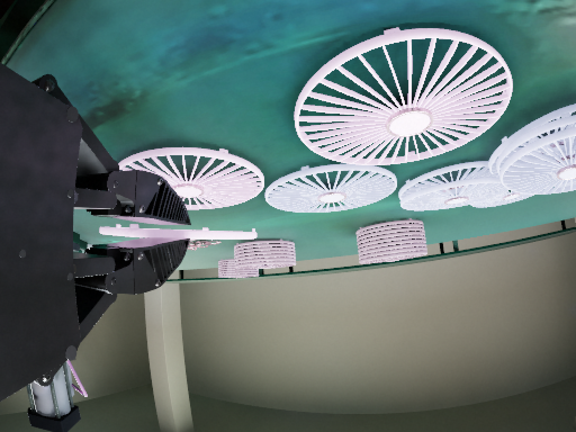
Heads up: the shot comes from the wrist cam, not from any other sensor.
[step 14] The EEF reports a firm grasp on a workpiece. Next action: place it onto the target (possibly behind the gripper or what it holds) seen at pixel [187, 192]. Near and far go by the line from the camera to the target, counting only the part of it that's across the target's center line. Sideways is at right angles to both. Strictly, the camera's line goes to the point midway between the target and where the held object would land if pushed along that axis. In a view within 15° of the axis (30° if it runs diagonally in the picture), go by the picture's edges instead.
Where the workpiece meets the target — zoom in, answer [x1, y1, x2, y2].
[70, 100, 320, 350]
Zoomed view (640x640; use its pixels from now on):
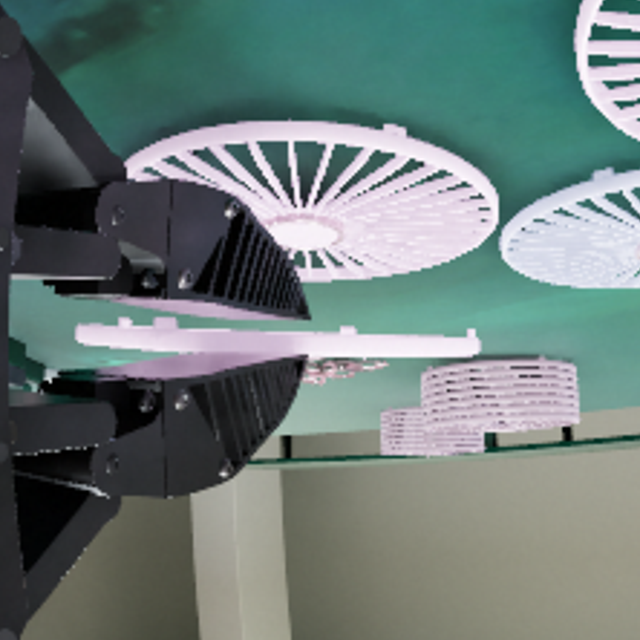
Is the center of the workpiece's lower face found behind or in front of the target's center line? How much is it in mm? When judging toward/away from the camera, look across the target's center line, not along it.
Can't tell exactly from this view: probably between 1.0 mm behind and 14.0 mm behind. I'd look again from closer, or from another side.
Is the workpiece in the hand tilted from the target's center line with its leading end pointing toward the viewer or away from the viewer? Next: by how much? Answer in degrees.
12 degrees toward
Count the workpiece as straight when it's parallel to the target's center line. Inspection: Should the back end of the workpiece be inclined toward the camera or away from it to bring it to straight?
The back end should be inclined 12° toward the camera.
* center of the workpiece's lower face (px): (278, 323)
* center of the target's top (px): (301, 237)
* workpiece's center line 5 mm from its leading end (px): (277, 338)
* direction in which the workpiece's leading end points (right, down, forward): [0.02, -1.00, 0.06]
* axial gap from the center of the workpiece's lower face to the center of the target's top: 30.6 mm
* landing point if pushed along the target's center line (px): (280, 240)
